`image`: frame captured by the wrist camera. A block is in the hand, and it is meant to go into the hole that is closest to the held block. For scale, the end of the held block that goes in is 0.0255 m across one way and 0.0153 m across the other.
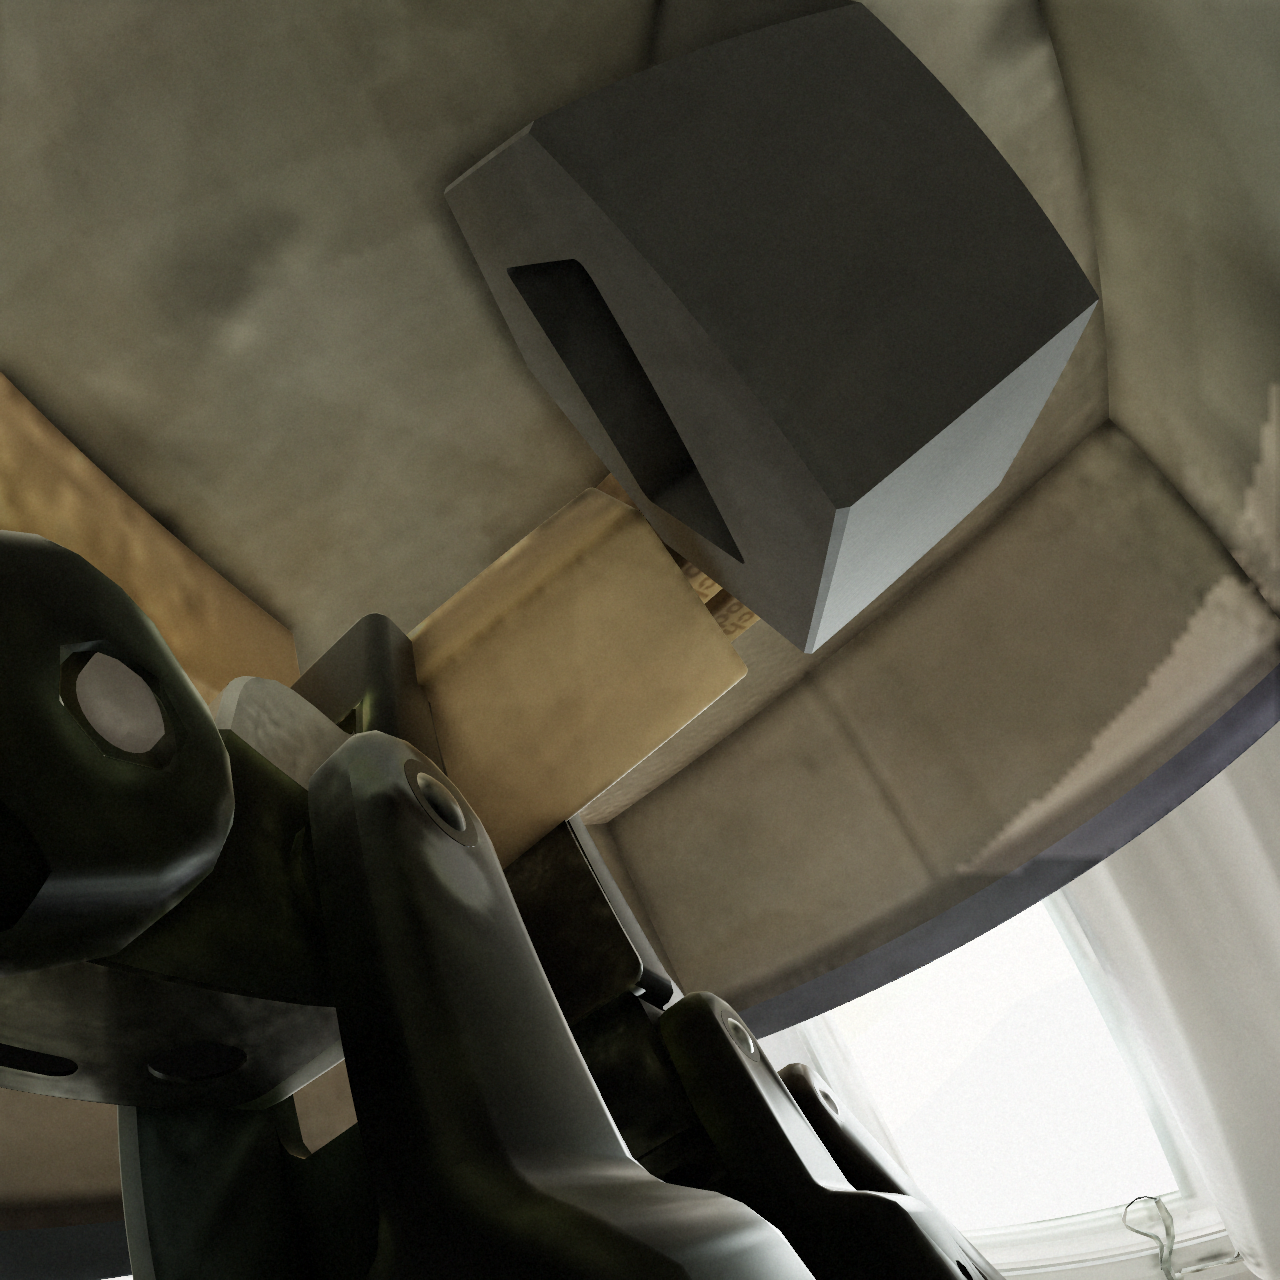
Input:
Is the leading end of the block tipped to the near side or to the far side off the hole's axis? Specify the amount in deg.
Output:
0 degrees
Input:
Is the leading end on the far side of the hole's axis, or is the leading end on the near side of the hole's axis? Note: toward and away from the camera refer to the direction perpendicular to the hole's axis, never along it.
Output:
Far side
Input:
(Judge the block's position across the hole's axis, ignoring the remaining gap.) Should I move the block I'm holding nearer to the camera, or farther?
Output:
I should move it nearer.
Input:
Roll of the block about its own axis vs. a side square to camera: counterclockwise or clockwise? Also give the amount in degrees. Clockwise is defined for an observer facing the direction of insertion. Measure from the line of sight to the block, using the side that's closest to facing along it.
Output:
Clockwise, 30 degrees
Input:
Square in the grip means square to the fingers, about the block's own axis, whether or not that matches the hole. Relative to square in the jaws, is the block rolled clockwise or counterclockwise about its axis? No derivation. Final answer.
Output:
Counterclockwise
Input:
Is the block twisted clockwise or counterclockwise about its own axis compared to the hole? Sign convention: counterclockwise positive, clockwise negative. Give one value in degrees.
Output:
8
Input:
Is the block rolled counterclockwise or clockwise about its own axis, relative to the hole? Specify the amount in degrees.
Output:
Counterclockwise, 8 degrees
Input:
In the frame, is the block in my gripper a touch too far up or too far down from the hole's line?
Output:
down
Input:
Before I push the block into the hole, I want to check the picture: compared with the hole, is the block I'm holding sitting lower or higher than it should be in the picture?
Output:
lower
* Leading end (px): (671, 576)
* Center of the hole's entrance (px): (621, 407)
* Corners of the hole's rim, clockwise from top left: (502, 266), (580, 258), (748, 569), (646, 498)
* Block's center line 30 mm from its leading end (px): (472, 747)
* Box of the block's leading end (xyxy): [589, 481, 753, 674]
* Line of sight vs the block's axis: 81 degrees
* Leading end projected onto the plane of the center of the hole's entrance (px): (694, 558)
